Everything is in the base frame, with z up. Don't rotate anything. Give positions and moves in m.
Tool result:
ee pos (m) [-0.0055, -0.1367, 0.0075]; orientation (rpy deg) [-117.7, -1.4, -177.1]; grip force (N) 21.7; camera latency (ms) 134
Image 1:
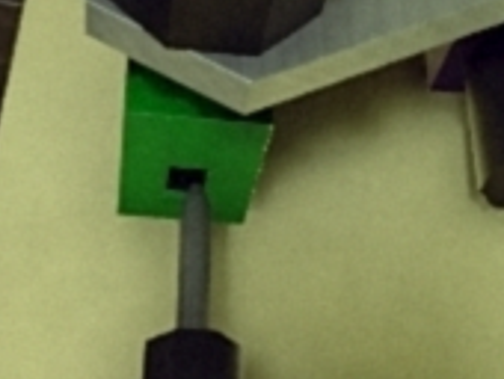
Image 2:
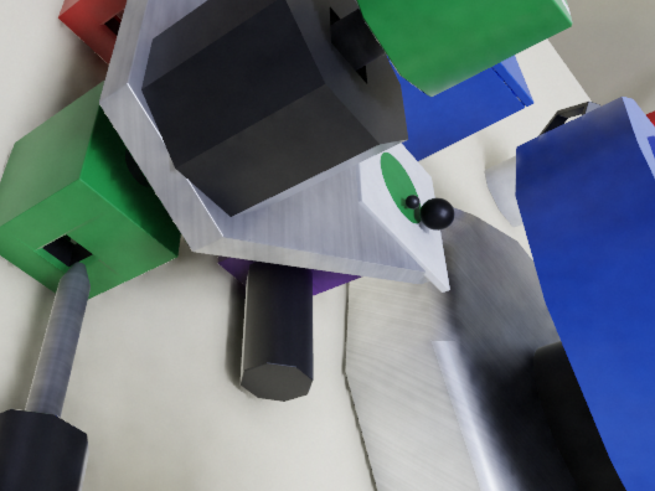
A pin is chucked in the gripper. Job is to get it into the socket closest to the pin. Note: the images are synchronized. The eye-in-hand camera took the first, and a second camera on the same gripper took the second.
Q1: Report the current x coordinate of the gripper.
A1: -0.0055
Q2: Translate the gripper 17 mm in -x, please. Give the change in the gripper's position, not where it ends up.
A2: [-0.0170, 0.0000, 0.0000]
